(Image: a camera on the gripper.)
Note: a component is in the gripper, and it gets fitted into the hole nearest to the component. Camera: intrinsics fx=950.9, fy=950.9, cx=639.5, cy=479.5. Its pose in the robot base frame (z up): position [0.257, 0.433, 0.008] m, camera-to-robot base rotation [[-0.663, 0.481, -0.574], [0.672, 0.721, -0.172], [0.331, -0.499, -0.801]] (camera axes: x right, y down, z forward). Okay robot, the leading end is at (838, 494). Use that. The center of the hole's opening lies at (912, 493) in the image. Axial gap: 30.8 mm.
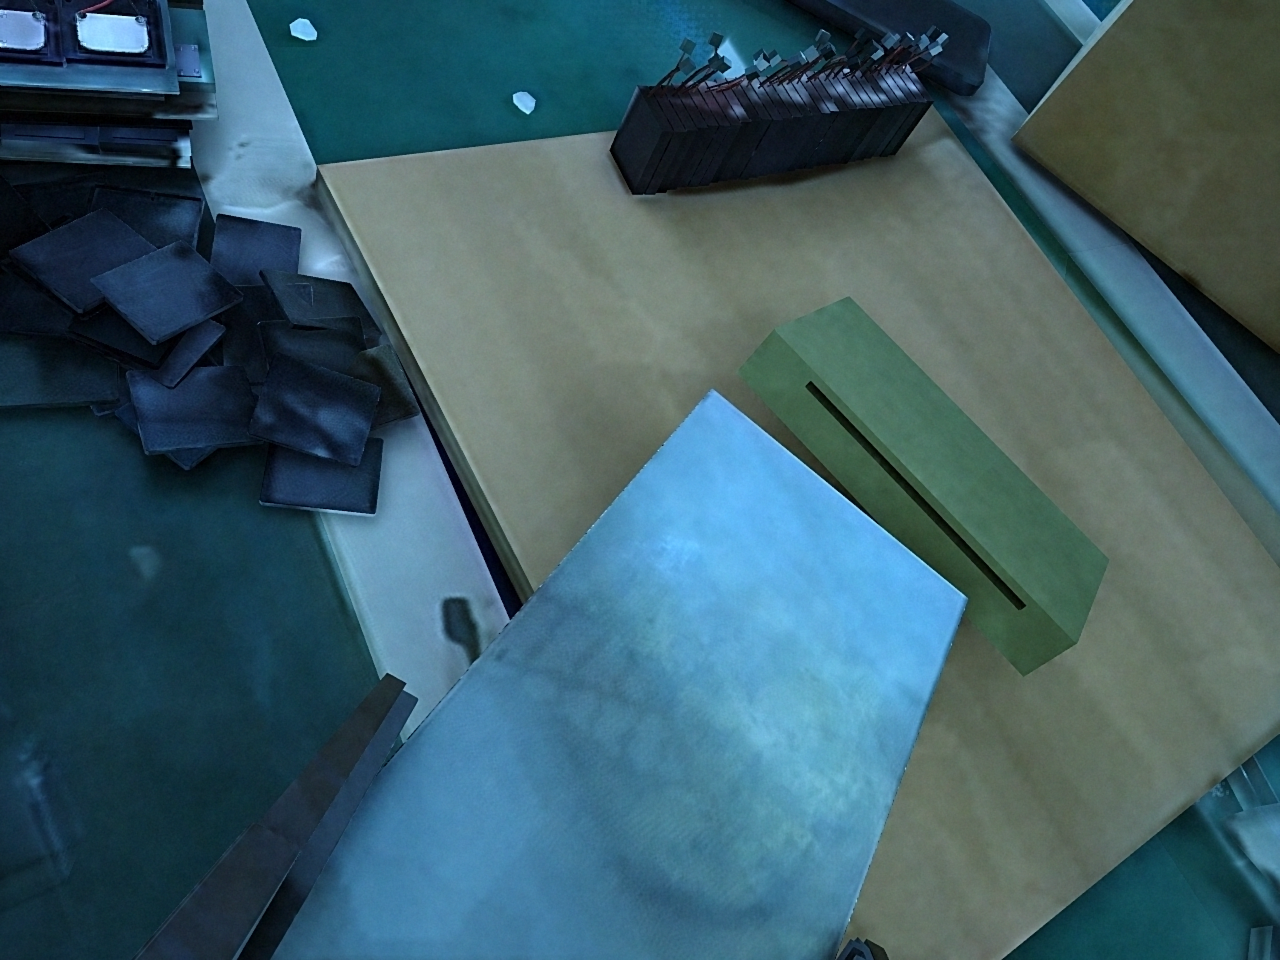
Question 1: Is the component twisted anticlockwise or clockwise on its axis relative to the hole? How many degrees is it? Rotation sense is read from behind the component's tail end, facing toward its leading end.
anticlockwise, 1°
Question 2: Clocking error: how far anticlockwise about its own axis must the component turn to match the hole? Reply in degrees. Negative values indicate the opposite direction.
-1
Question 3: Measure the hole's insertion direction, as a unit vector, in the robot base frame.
[-0.95, 0.00, -0.30]
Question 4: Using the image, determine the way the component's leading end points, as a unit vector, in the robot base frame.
[-0.97, -0.20, -0.12]
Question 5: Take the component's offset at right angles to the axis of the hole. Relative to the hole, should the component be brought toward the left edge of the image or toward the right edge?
It should be brought toward the right edge.
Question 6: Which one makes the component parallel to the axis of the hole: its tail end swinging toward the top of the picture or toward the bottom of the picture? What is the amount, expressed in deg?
up, 15°
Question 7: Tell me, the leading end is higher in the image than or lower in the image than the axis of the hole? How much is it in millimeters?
higher, 8.4 mm
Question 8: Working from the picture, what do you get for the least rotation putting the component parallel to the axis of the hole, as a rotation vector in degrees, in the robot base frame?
[3, -10, -11]
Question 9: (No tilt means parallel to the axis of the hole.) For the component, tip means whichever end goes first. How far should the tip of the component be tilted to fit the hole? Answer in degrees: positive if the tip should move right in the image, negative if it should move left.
+3°
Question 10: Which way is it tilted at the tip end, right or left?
left
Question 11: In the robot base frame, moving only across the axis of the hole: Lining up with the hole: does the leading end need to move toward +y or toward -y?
+y
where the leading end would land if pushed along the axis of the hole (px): (881, 456)
